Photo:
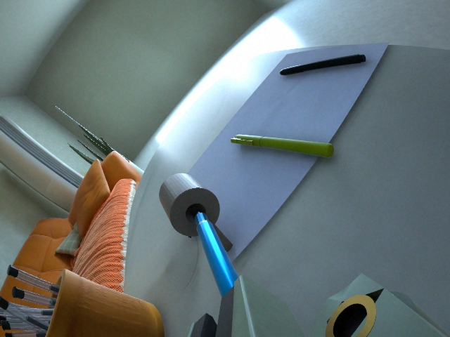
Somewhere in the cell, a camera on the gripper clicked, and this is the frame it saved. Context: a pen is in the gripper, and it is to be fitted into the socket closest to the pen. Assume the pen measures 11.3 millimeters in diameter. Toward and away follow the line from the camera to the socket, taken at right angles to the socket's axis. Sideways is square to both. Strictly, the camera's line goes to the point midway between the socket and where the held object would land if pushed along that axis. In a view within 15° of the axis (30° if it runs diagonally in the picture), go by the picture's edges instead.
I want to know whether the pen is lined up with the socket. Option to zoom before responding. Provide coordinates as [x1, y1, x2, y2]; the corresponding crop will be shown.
[160, 150, 260, 250]
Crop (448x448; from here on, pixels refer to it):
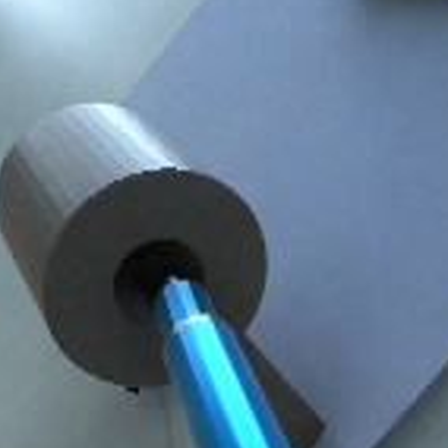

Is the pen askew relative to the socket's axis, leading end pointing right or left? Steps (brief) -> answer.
Leading end at (171, 280)
30 mm back along its center line: (208, 370)
If it were straight, that would be at (240, 358)
The difference has a component of 31.9 px left
At about 6.91 px/mm, that's 31.9 / 6.91 = 4.6 mm
Its back end leans asin(4.6 / 30) = 9° that way, so its leading end points right
Answer: right

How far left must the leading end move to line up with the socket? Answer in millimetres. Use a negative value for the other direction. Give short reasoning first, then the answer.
Leading end at (171, 280), socket at (159, 284)
Gap along the axis ≈ 0.8 mm
Pushed straight in, it lands at (170, 278)
Its miss has a component of 11.8 px right
Scale that way ≈ 5.84 px/mm
Offset = 11.8 / 5.84 = 2.0 mm
Answer: 2.0
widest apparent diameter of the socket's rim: 98 px
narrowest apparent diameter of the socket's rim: 84 px
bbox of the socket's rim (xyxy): [113, 238, 204, 328]
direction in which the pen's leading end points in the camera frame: [-0.28, -0.26, 0.92]
